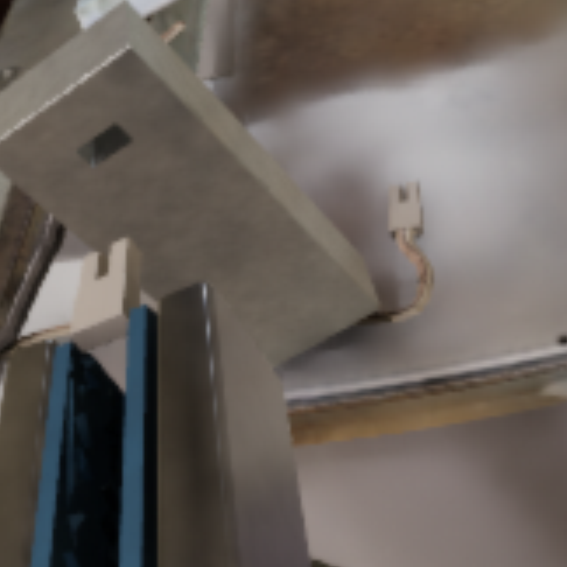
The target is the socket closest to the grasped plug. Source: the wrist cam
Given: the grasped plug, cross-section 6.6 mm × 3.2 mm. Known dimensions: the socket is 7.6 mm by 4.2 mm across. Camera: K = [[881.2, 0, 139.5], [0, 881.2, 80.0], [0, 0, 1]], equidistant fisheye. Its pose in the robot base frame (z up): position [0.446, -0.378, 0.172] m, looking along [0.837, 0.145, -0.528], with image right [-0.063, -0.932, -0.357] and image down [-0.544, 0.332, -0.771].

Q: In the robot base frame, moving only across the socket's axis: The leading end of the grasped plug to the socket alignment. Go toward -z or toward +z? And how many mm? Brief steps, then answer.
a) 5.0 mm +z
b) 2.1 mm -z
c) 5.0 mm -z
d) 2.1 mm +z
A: Move to the right ≈ -0.3 mm, along [0.00, -0.94, -0.34]
Move away from the viewer ≈ 5.4 mm, along [0.00, 0.34, -0.94]
z: -0.3 × -0.34 + 5.4 × -0.94 = -5.0 mm
=> c
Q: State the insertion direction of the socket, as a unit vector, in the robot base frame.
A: [1.00, 0.00, 0.00]
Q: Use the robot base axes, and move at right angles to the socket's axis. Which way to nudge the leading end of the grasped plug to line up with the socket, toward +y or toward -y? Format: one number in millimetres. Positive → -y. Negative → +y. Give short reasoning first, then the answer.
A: Move to the right ≈ -0.3 mm, along [0.00, -0.94, -0.34]
Move away from the viewer ≈ 5.4 mm, along [0.00, 0.34, -0.94]
y: -0.3 × -0.94 + 5.4 × 0.34 = 2.1 mm
=> -2.1
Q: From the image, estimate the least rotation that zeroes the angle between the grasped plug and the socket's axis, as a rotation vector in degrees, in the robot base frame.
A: [0, -9, 4]
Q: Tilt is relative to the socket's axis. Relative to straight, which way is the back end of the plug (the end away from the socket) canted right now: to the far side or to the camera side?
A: Camera side
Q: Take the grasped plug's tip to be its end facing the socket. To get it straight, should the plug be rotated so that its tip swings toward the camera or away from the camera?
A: Toward the camera
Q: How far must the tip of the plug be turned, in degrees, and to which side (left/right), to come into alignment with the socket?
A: 6 degrees, left
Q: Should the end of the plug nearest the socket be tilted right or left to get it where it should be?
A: left
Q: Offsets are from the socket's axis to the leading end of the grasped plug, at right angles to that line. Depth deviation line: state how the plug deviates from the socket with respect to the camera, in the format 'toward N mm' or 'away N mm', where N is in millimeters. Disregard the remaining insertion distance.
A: toward 5.4 mm
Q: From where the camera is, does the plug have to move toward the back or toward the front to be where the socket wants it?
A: back
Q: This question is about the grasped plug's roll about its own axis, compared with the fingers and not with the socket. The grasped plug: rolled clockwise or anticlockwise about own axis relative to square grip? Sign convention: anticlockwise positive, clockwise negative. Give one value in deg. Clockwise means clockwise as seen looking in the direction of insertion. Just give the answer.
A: 3
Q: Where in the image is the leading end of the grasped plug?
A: (112, 256)
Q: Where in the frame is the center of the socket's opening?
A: (104, 145)
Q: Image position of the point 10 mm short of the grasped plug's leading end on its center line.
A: (105, 313)
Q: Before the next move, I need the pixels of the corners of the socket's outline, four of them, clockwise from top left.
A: (74, 150), (115, 122), (134, 140), (93, 167)
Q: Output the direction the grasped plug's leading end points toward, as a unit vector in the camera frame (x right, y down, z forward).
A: [0.05, -0.44, 0.90]
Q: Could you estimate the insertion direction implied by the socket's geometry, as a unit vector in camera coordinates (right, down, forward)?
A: [-0.06, -0.54, 0.84]
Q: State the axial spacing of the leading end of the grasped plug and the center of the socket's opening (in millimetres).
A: 28.0
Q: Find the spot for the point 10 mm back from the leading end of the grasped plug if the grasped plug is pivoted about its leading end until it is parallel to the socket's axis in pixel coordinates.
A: (116, 321)
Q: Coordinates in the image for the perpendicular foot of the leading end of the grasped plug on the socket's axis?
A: (111, 288)
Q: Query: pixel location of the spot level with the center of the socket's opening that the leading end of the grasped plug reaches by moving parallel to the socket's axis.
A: (104, 114)
